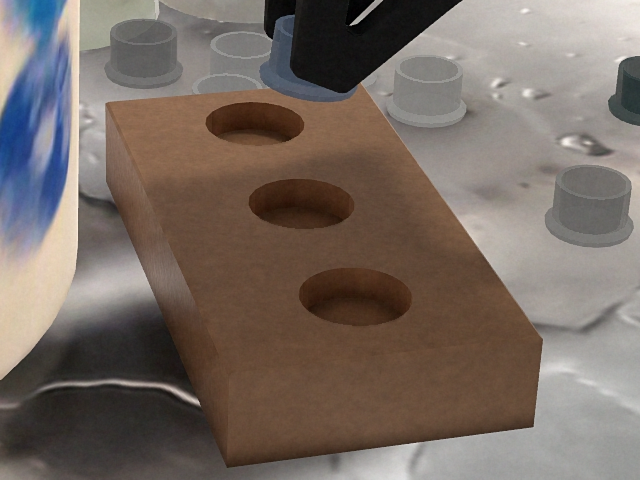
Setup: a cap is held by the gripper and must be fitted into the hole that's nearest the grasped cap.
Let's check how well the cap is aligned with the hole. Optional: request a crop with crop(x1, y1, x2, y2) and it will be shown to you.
crop(180, 20, 430, 270)
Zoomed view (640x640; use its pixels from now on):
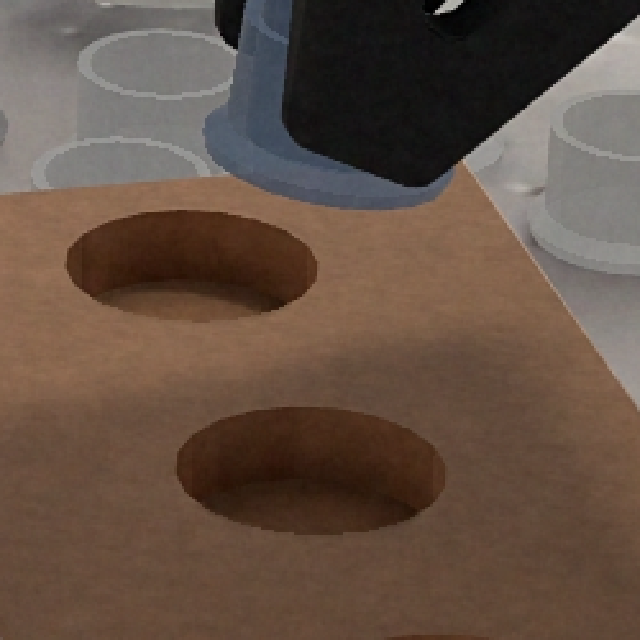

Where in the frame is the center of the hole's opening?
(311, 469)

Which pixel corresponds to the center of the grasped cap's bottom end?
(326, 161)

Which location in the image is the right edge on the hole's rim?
(448, 475)

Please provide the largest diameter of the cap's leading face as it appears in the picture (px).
254 px

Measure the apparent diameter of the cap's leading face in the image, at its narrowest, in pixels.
90 px

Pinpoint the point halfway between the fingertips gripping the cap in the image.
(315, 113)

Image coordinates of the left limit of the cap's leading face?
(199, 140)

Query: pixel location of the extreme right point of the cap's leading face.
(453, 182)

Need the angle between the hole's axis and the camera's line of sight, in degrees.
62°

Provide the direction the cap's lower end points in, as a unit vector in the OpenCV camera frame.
[-0.17, 0.89, 0.42]

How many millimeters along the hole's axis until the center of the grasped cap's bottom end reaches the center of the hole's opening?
30 mm

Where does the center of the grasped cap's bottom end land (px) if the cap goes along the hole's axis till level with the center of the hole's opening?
(314, 460)

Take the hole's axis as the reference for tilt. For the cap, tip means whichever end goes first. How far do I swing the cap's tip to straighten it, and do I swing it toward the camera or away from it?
4°, away from the camera

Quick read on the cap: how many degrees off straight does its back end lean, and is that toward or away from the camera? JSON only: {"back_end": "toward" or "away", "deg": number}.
{"back_end": "away", "deg": 4}

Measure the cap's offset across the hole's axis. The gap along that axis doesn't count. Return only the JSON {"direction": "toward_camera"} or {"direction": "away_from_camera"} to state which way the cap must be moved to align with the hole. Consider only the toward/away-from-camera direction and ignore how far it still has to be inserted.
{"direction": "toward_camera"}

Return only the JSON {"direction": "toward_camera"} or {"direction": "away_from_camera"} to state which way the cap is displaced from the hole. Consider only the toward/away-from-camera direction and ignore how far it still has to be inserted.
{"direction": "away_from_camera"}

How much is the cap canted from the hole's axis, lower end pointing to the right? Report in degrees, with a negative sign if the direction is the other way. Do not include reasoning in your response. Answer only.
-7
